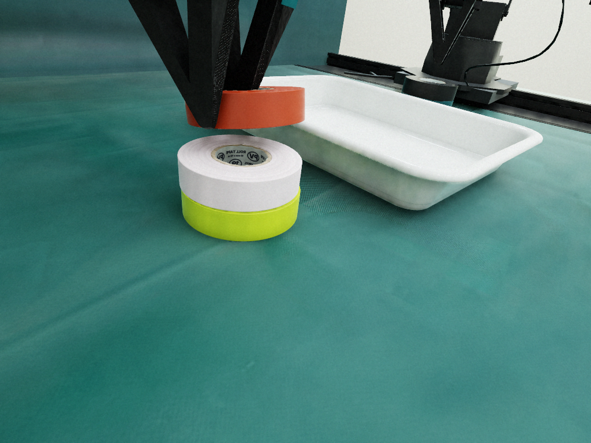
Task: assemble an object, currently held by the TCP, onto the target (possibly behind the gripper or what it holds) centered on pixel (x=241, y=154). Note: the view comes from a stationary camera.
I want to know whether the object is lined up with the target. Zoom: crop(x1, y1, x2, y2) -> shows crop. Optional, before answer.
crop(130, 20, 370, 260)
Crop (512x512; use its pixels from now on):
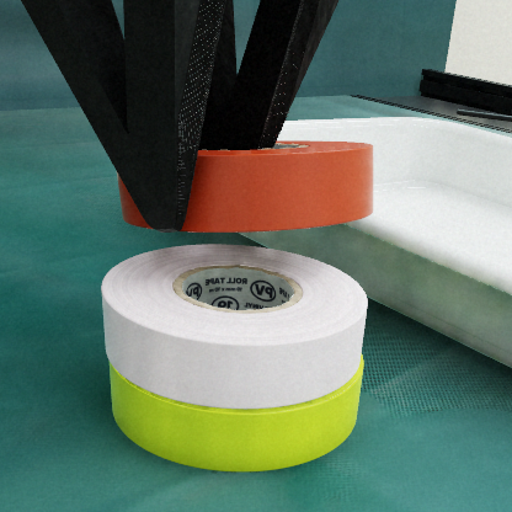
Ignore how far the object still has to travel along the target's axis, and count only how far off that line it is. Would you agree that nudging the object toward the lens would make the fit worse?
No
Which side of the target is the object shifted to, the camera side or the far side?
The far side, 21 mm.
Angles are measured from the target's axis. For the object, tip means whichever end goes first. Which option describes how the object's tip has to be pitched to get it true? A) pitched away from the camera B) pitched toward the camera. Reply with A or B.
A
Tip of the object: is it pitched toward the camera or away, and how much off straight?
Toward, 9°
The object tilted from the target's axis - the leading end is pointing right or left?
right
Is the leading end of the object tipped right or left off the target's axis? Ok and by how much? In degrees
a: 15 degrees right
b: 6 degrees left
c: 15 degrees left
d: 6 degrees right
d
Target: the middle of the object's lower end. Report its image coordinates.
(250, 213)
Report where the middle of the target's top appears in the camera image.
(238, 286)
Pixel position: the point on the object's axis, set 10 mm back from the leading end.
(248, 178)
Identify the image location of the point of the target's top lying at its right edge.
(367, 295)
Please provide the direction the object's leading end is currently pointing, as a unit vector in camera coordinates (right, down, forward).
[0.01, 0.91, 0.40]
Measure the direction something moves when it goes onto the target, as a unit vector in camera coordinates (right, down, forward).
[-0.11, 0.85, 0.52]
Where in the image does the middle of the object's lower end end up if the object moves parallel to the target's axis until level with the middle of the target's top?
(248, 262)
